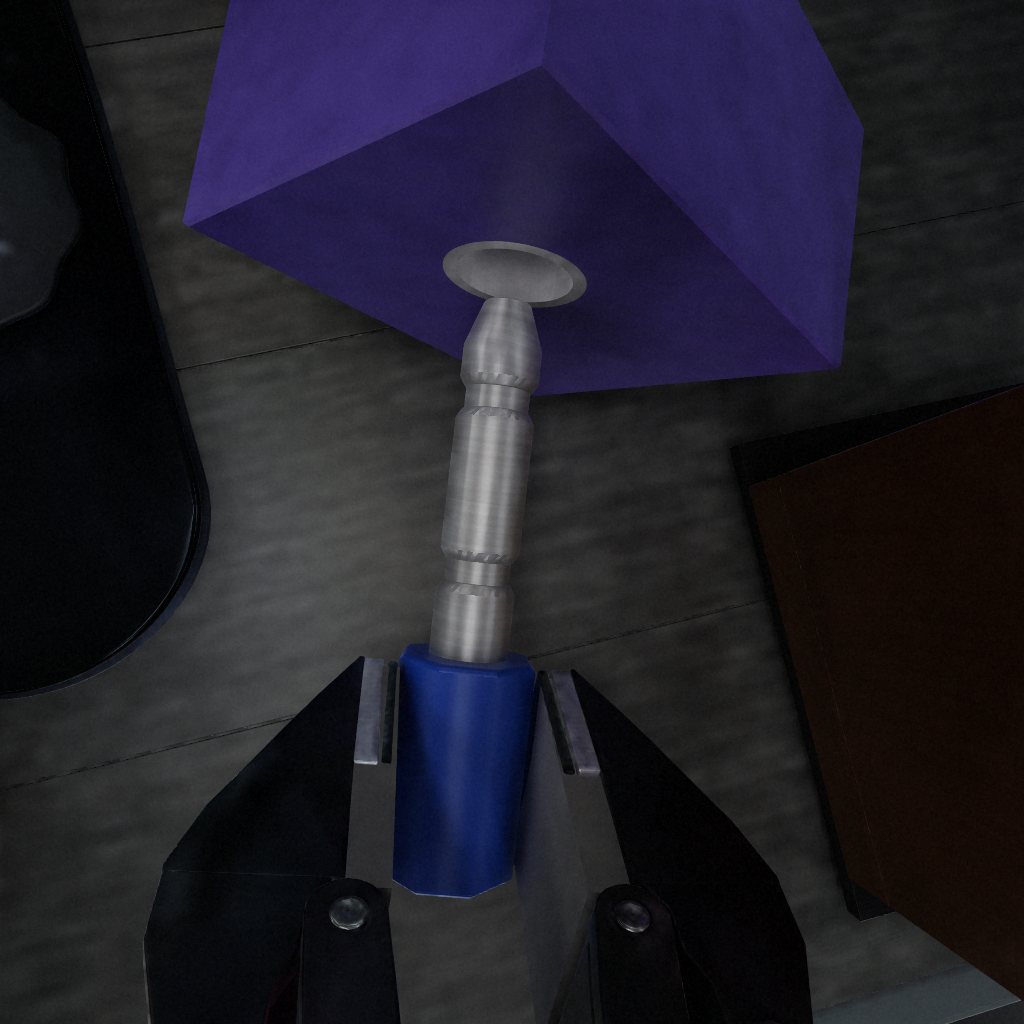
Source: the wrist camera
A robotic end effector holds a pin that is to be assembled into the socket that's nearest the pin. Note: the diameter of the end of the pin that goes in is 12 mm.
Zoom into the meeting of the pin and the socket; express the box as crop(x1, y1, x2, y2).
crop(260, 150, 670, 560)
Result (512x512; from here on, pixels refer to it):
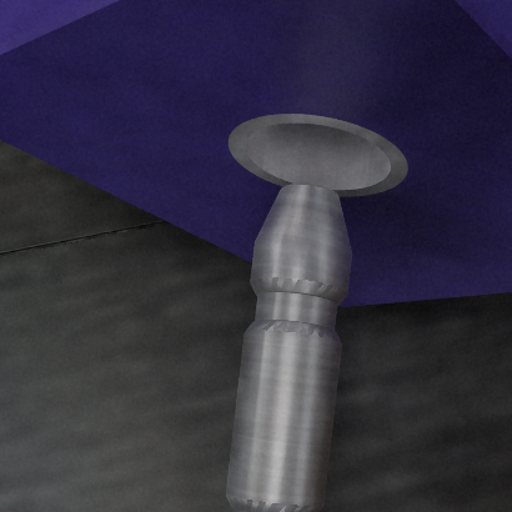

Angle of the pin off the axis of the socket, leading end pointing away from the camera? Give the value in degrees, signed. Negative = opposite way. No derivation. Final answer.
-6

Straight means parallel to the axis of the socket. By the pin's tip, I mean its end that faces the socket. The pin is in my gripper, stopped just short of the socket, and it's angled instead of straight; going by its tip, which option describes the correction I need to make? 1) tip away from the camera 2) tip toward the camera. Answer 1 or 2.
1

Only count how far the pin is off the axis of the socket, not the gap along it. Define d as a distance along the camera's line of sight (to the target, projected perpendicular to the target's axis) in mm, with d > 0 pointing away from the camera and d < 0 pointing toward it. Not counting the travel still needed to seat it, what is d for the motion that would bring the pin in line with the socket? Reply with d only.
-1.9

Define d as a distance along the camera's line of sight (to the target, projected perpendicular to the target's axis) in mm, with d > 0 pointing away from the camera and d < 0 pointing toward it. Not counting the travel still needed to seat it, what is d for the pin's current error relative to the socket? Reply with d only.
1.9

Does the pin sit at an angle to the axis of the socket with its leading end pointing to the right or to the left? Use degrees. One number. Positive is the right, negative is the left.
-2

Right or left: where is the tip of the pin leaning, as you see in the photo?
left
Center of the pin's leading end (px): (310,191)
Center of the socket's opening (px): (317,159)
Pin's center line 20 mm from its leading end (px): (291,354)
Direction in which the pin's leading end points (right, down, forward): [0.11, -0.99, 0.01]
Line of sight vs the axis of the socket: 66°
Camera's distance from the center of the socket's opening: 11.9 cm
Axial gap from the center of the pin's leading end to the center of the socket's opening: 3.4 mm
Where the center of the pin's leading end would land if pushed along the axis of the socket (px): (314,165)
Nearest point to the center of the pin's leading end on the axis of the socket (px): (313,186)
